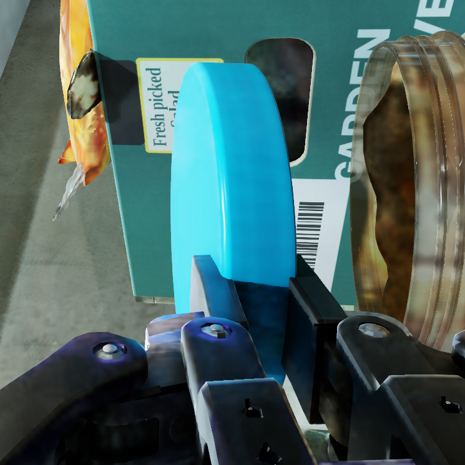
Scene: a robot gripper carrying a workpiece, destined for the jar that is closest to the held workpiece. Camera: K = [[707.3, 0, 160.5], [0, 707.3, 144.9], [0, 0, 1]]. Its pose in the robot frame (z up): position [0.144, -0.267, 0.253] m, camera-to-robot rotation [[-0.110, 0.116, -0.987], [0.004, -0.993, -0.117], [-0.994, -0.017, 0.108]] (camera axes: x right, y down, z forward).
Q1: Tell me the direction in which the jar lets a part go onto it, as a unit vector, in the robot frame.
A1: [0.00, 0.00, -1.00]
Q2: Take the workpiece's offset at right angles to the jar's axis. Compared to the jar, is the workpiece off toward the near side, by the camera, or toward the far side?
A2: Toward the far side, 7.3 mm.
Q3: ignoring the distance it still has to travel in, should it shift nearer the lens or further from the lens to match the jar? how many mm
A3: nearer the lens, 7.3 mm
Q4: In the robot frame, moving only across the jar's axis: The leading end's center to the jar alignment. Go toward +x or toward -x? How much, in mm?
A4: +x, 5.1 mm
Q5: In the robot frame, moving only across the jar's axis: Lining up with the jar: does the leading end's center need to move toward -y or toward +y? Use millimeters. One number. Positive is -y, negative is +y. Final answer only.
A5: -11.0
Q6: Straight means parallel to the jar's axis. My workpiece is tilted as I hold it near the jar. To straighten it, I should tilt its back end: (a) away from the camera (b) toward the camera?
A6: a
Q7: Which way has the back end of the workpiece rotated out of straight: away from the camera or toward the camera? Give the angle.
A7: Toward the camera, 12°
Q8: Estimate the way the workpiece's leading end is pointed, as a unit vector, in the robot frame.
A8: [-0.21, 0.00, -0.98]
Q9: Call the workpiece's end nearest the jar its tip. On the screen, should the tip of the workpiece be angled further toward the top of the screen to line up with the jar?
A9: No
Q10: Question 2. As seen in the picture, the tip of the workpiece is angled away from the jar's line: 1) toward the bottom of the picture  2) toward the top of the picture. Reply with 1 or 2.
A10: 2
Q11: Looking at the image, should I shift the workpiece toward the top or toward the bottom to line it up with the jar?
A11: Shift it toward the top of the image.
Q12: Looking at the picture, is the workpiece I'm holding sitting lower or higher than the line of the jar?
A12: lower
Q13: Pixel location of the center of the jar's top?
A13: (375, 199)
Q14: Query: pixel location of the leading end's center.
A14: (247, 232)
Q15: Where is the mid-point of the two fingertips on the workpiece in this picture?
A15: (246, 293)
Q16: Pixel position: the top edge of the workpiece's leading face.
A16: (242, 64)
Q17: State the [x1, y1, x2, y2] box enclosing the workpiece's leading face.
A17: [216, 64, 297, 410]
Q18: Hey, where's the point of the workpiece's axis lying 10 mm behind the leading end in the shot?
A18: (211, 233)
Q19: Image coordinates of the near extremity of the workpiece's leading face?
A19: (297, 236)
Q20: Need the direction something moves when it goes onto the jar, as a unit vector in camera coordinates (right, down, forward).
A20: [0.99, 0.02, -0.11]
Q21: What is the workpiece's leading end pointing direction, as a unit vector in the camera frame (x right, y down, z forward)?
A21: [0.99, -0.01, 0.10]
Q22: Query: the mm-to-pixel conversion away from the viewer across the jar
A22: 0.7
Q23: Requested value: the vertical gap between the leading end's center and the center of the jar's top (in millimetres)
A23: 33.5 mm
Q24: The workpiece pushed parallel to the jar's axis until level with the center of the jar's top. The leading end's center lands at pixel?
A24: (370, 236)
